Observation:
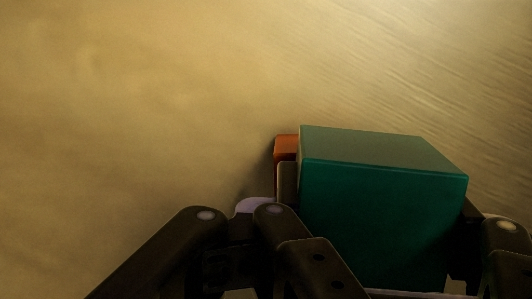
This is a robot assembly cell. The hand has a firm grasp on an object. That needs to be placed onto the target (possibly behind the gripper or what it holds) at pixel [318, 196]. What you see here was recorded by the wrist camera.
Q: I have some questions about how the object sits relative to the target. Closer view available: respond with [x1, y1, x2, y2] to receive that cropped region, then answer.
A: [230, 30, 480, 280]
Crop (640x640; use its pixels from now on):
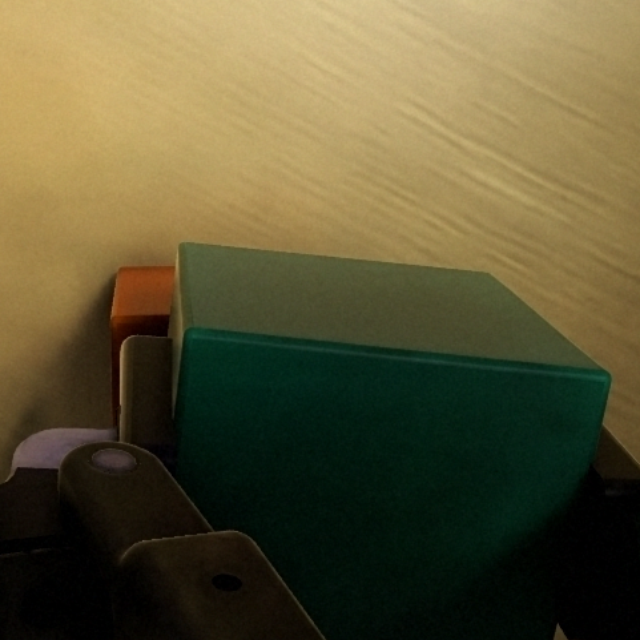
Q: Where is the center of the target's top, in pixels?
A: (226, 425)
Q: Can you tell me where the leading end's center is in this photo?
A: (312, 404)
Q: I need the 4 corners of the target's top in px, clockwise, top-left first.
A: (108, 315), (347, 312), (340, 532), (113, 531)
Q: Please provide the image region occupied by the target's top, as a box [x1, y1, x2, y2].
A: [108, 312, 347, 532]
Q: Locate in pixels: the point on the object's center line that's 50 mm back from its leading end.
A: (368, 544)
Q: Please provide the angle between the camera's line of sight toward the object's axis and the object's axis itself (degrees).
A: 21.2°
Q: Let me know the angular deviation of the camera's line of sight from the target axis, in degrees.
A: 20.2°
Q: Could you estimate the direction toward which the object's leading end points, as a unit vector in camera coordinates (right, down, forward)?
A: [0.05, -0.26, 0.97]
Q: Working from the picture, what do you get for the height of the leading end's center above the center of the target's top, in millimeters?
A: 3.1 mm
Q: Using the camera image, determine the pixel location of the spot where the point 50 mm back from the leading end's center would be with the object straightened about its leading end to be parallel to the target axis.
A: (365, 539)
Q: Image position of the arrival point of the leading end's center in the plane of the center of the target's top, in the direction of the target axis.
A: (310, 398)
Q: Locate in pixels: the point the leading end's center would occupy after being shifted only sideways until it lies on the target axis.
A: (227, 432)
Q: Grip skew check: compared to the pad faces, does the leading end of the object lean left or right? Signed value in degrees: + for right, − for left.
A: 0.6
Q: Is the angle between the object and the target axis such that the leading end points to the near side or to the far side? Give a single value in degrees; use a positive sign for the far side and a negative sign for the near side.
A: -0.9
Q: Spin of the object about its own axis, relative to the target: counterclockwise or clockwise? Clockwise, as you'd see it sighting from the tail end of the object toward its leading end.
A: clockwise
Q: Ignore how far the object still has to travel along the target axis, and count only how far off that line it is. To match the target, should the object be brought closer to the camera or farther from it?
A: Farther
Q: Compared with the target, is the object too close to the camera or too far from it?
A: Too close
